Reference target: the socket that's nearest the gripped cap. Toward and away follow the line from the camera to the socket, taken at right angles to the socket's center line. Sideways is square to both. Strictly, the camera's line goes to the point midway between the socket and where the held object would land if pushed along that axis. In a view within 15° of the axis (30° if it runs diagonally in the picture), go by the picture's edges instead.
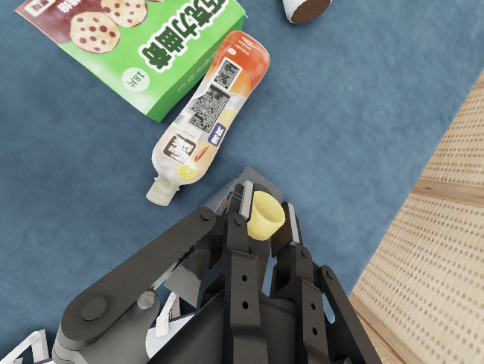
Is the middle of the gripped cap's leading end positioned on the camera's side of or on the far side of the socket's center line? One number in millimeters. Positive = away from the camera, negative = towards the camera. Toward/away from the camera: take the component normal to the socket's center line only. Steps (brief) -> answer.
Leading end at (254, 222), socket at (242, 244)
Gap along the axis ≈ 19.5 mm
Pushed straight in, it lands at (241, 236)
Its miss has a component of 4.7 px away from the camera
Scale that way ≈ 1.0 px/mm
Offset = 4.7 / 1.0 = 4.7 mm
=> 4.7
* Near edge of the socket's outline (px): (229, 257)
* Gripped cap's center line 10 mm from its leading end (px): (261, 214)
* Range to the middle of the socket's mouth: 16.3 cm
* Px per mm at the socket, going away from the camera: 1.0
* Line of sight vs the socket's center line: 42°
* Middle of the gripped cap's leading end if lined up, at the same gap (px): (255, 230)
